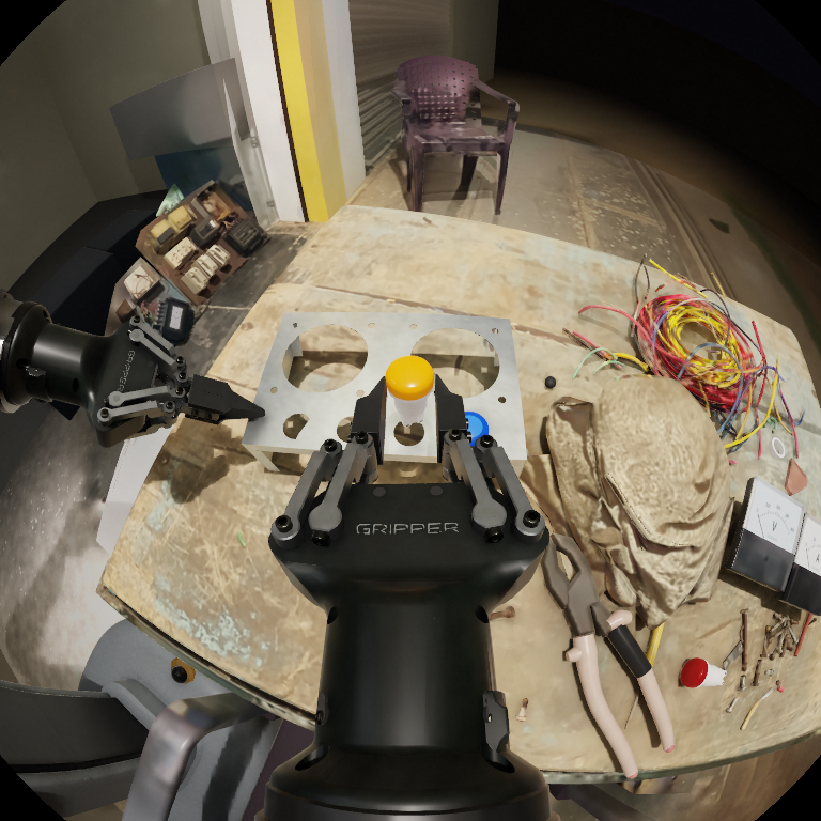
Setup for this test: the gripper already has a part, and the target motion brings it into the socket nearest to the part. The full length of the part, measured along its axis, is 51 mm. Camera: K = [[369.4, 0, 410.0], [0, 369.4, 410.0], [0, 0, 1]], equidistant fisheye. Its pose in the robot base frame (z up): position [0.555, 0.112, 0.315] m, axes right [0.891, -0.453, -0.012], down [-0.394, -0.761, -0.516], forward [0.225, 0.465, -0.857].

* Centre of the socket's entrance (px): [409, 432]
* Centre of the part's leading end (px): [411, 418]
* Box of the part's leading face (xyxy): [398, 408, 424, 428]
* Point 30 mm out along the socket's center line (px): [408, 409]
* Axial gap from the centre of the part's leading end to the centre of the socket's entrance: 15.0 mm
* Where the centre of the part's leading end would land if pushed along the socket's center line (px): [411, 429]
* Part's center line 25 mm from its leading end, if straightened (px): [411, 398]
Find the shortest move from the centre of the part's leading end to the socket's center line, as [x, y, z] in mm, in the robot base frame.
[-2.4, -1.0, 0.0]
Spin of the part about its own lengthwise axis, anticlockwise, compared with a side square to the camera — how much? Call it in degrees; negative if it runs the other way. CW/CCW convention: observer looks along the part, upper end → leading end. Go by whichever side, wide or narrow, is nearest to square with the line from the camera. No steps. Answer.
+18
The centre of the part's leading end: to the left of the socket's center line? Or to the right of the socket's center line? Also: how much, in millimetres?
1.7 mm right
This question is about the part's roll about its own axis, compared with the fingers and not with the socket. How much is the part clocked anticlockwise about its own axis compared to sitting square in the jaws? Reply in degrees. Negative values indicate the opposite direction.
+20
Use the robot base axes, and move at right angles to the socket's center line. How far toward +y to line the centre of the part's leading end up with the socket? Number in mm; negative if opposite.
-1.0
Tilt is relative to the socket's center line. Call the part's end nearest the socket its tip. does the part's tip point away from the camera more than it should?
no
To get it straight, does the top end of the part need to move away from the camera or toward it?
Toward
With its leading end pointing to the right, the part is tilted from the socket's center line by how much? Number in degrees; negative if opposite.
+1
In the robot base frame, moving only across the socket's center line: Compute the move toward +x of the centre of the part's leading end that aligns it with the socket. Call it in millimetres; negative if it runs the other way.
-2.4
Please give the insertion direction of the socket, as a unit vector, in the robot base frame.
[0.00, 0.00, -1.00]
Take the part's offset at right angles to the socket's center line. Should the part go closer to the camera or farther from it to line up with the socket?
Closer
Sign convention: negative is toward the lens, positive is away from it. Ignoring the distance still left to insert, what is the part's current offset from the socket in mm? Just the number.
2.0
